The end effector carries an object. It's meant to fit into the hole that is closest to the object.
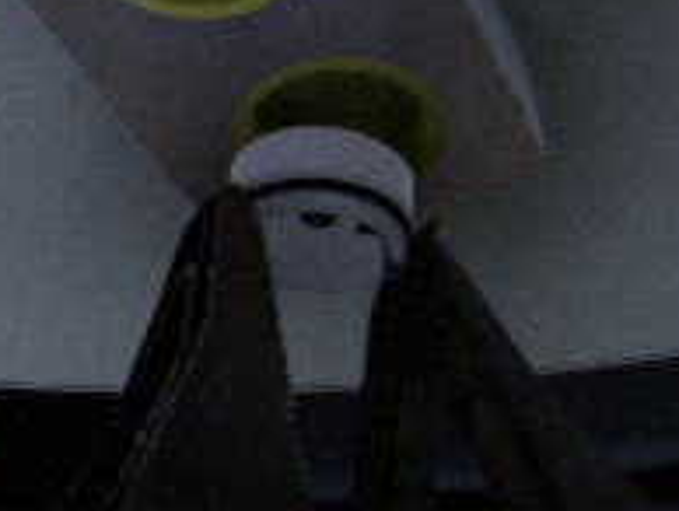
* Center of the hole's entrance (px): (339, 137)
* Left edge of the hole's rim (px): (246, 139)
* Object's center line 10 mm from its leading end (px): (317, 234)
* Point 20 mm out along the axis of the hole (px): (343, 240)
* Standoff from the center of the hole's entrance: 5 mm
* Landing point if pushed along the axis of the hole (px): (320, 154)
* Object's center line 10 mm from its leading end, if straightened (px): (322, 230)

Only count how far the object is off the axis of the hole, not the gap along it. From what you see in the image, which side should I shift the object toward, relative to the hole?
The right

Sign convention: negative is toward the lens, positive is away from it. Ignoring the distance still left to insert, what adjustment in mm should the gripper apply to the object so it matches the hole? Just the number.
-4

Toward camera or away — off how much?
4 mm away from the camera.

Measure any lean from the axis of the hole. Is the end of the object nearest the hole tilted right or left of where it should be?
right

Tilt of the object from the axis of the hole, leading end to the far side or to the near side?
Near side
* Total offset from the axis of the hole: 5 mm
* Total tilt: 8°
